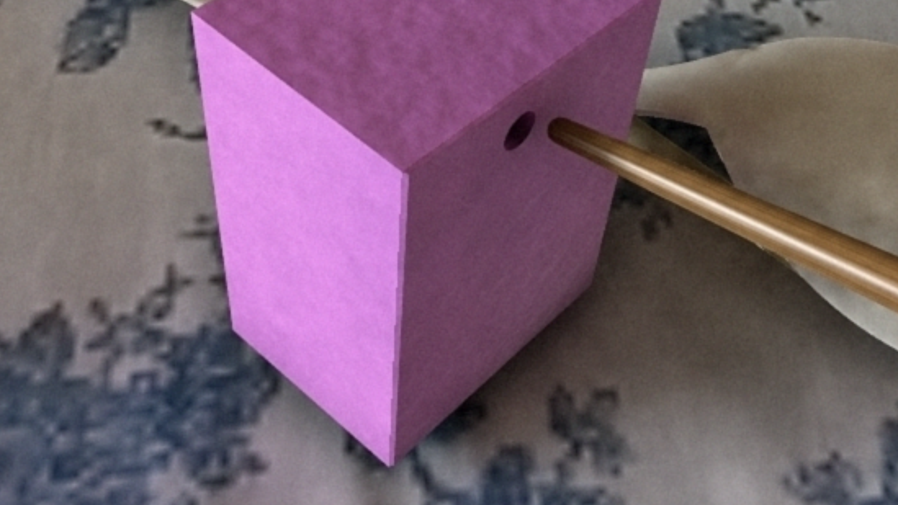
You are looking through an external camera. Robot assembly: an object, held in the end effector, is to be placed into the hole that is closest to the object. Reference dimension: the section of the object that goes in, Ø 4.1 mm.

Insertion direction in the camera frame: [-0.77, -0.55, 0.33]
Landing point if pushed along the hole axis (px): [543, 120]
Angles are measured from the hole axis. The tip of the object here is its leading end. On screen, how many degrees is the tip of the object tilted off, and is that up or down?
8°, down
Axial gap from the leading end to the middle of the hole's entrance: 0.001 m
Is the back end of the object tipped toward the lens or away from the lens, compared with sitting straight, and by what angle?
Toward the lens, 14°
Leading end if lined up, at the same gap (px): [529, 138]
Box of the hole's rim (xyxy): [503, 110, 535, 150]
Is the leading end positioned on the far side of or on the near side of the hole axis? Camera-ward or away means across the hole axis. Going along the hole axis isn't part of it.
Far side
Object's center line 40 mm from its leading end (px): [870, 271]
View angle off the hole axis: 66 degrees
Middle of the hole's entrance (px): [519, 131]
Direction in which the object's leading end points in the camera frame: [-0.76, -0.36, 0.55]
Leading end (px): [553, 127]
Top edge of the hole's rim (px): [533, 111]
